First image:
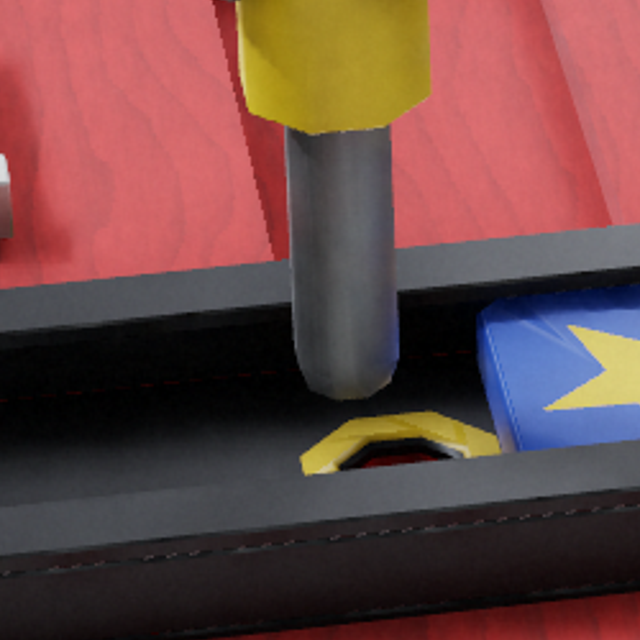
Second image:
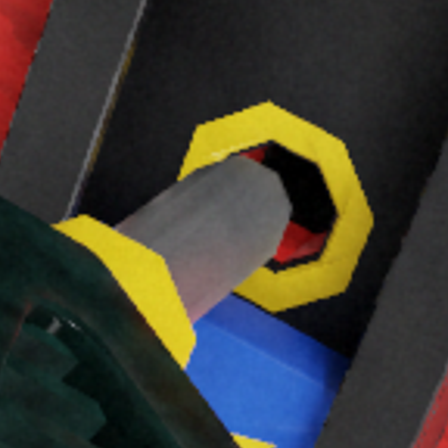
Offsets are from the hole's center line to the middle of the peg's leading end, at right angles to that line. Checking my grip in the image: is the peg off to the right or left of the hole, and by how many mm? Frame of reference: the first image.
Left, 4.7 mm
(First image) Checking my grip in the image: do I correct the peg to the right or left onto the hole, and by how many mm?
Right, 4.7 mm
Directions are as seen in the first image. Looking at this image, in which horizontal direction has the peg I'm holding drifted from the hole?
To the left.
